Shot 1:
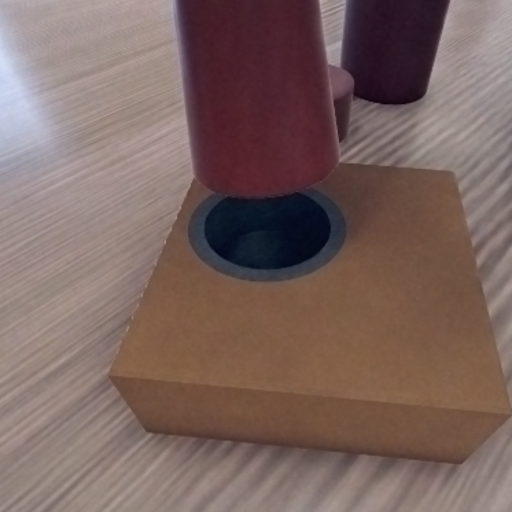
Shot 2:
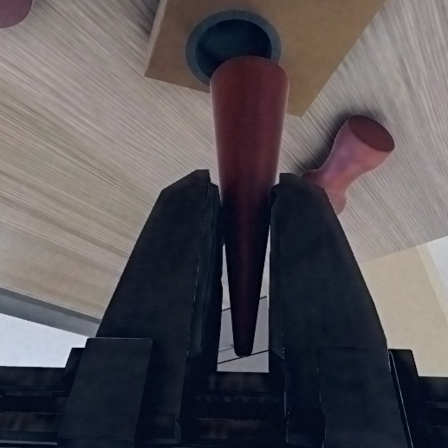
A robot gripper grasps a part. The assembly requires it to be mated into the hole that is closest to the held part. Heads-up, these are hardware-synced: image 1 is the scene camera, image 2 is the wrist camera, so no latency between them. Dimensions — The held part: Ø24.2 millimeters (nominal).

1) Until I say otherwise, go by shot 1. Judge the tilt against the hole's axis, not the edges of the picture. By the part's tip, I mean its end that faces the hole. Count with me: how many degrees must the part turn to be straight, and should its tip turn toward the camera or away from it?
5 degrees, away from the camera.
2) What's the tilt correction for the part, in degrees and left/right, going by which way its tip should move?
5° left
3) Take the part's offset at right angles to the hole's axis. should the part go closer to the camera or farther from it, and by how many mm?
farther from the camera, 4 mm
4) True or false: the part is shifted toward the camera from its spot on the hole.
True
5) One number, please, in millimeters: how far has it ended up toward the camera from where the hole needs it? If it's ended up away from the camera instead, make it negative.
+4 mm
